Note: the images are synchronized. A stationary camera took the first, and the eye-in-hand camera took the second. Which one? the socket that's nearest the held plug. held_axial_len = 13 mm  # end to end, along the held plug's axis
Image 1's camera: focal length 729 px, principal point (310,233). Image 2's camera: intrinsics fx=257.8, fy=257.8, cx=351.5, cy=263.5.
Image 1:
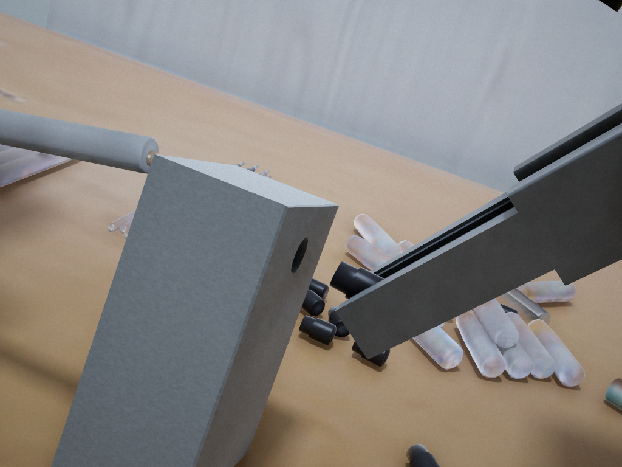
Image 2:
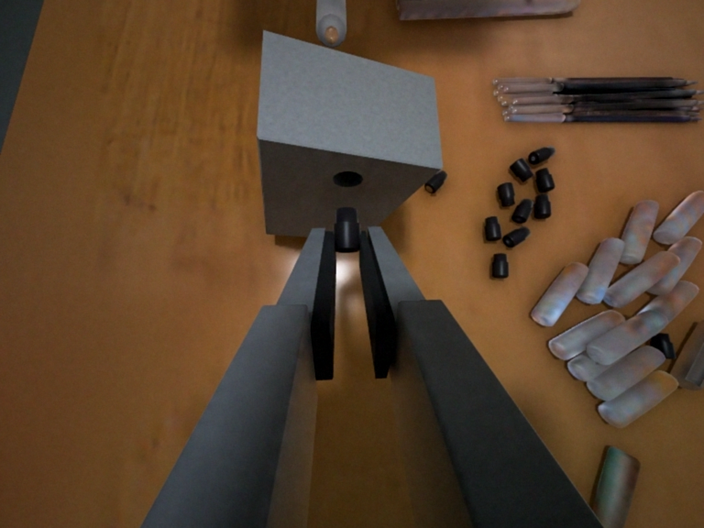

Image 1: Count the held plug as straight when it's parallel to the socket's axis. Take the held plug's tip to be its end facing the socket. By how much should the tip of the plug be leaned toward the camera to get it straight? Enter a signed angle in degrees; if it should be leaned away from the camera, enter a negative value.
-3°
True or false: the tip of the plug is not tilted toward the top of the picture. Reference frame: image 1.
False
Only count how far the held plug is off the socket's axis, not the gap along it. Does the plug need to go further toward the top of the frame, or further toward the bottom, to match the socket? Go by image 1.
Further toward the top
